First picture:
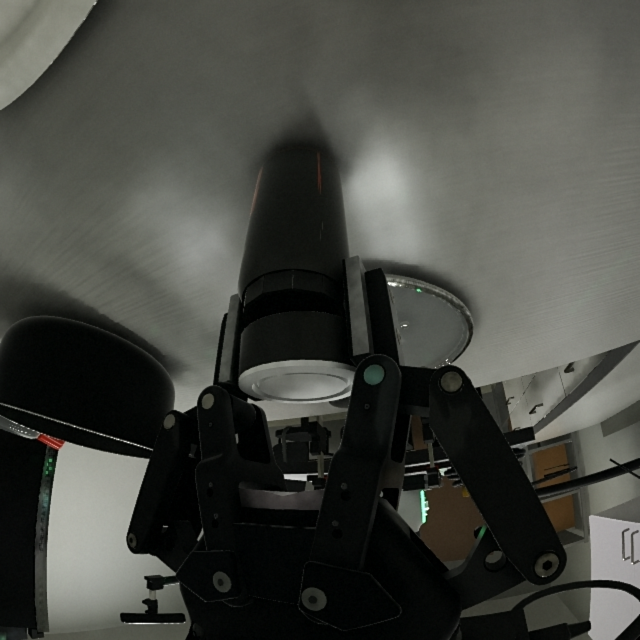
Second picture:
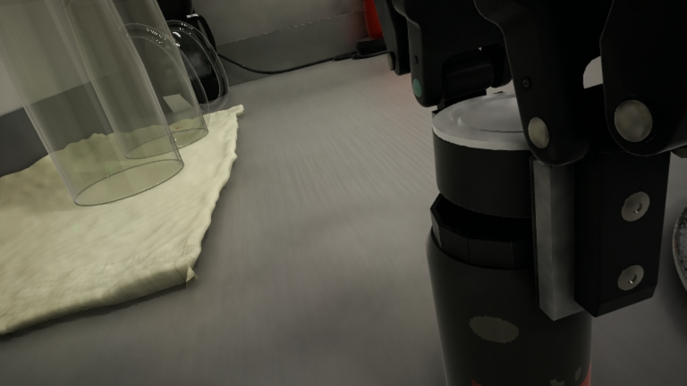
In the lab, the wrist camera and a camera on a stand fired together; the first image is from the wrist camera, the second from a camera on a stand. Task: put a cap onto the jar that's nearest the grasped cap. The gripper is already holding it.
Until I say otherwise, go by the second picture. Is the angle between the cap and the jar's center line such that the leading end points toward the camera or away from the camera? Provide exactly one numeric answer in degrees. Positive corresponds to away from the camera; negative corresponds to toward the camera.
-1
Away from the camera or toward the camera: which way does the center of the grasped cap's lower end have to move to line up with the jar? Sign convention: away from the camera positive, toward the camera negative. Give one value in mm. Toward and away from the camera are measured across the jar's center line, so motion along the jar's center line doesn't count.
-3
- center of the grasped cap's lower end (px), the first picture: [301, 341]
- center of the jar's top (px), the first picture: [294, 320]
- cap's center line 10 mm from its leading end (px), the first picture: [302, 368]
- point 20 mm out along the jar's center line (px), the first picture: [293, 376]
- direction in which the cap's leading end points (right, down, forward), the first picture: [-0.04, -0.88, 0.48]
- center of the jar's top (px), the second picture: [502, 202]
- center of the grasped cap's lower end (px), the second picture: [522, 177]
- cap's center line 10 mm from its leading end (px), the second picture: [522, 139]
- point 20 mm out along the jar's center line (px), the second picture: [497, 126]
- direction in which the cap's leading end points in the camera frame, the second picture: [0.16, 0.90, 0.41]
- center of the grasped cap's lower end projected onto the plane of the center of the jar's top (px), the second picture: [522, 196]
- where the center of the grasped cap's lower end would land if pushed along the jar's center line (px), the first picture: [301, 327]
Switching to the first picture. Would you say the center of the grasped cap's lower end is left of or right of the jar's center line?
right
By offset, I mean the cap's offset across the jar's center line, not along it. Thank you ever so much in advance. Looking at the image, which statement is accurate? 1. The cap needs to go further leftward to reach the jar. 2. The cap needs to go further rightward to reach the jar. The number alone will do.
1
